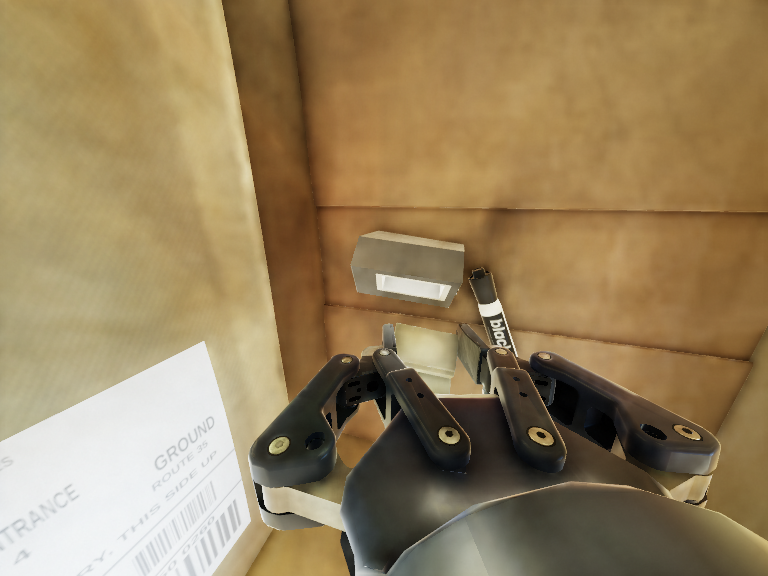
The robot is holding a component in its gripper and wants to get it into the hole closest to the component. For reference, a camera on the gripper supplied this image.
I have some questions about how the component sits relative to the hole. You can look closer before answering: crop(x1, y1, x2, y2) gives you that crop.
crop(360, 250, 520, 410)
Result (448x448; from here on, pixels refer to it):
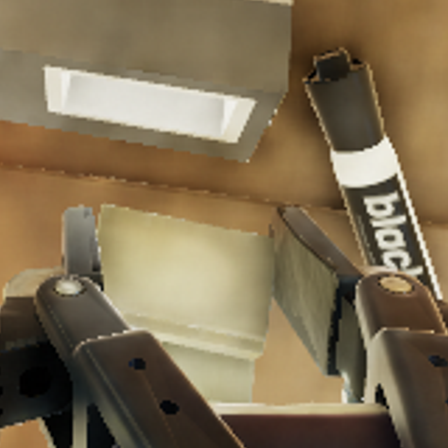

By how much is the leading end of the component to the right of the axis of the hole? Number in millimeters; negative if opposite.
14.6

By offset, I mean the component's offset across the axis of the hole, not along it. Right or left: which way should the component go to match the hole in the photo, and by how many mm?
Left, 14.6 mm

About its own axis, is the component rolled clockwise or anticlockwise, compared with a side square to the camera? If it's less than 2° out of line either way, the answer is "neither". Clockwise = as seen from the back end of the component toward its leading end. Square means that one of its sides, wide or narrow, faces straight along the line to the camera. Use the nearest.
Clockwise

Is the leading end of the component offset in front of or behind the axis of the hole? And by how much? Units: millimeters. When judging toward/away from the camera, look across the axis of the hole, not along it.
Behind, 9.6 mm

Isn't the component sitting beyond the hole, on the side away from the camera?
Yes

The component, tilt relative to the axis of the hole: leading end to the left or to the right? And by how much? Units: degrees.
Right, 1°

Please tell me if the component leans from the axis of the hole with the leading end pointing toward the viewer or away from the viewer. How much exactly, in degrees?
Away, 1°

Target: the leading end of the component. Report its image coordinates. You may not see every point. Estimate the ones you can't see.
(184, 231)

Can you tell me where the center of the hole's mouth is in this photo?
(144, 106)

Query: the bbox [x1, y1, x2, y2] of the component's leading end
[99, 201, 280, 259]

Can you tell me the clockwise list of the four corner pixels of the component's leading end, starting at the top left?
(101, 201), (280, 236), (260, 259), (99, 226)

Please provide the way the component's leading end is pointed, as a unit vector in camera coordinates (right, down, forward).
[0.21, -0.86, 0.46]

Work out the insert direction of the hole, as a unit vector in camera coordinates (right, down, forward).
[0.19, -0.87, 0.45]

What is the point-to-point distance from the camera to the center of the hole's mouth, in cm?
18.2 cm

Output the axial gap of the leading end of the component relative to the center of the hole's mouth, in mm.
28.7 mm

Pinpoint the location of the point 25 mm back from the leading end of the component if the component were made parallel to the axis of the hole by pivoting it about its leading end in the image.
(171, 332)

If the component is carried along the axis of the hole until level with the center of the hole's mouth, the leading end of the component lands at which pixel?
(196, 130)
